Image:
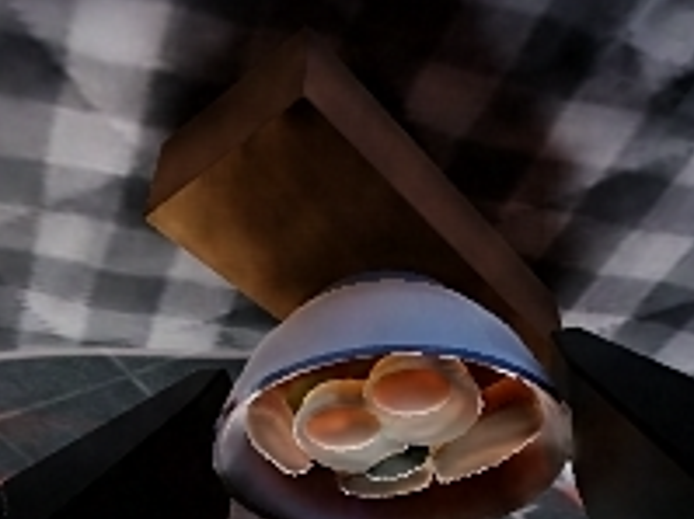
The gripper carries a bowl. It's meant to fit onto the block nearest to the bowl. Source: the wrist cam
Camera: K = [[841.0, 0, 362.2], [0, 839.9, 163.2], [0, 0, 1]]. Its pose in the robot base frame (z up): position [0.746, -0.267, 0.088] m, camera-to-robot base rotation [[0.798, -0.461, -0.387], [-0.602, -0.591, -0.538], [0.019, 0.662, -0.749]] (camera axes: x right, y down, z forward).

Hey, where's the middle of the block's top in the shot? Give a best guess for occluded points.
(382, 302)

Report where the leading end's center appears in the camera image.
(383, 323)

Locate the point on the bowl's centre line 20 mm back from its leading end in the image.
(392, 458)

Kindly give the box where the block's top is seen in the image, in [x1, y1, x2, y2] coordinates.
[126, 96, 587, 438]

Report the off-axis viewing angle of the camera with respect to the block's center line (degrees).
50.9 degrees

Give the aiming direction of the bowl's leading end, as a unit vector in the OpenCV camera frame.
[-0.03, -0.66, 0.75]

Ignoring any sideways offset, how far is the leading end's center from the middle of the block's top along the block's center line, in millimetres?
1 mm

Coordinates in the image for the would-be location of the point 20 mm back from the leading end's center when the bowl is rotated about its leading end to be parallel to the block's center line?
(390, 459)

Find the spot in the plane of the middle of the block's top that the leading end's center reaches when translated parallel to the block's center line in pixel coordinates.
(383, 316)

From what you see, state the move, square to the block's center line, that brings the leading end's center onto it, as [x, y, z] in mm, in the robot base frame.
[1.6, 2.5, 0.0]

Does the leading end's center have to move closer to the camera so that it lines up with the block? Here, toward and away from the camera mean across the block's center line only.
yes

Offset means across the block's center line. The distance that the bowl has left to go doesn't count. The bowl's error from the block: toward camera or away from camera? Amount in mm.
Away from camera, 3 mm.

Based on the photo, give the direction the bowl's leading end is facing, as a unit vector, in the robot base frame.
[-0.01, 0.00, -1.00]

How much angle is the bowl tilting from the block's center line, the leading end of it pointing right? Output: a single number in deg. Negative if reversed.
-0.8

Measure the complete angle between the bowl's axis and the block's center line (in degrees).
0.9 degrees

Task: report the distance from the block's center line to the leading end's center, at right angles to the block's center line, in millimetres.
3 mm
